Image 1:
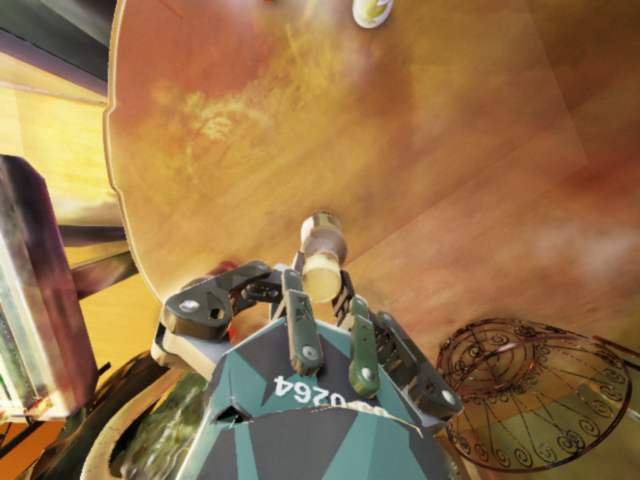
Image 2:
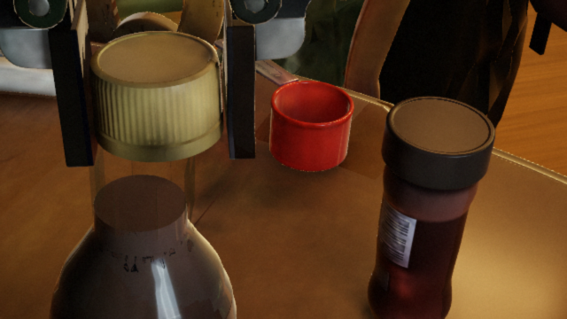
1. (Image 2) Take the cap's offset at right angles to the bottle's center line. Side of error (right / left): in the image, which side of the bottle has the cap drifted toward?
Right
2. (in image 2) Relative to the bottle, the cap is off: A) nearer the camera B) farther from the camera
B
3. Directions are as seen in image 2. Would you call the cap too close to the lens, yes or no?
No
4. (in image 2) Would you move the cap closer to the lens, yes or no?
Yes
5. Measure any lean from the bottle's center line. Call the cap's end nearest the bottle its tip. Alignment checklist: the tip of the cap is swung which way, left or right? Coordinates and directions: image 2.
right
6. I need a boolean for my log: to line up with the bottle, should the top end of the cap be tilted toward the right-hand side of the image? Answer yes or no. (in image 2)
yes
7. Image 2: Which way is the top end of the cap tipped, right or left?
It's tipped left.
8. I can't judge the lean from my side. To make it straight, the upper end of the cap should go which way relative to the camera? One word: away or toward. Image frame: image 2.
toward
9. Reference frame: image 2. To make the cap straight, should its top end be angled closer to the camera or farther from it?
It should be angled closer to the camera.
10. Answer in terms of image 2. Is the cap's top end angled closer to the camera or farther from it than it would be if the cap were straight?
It's angled farther from the camera.
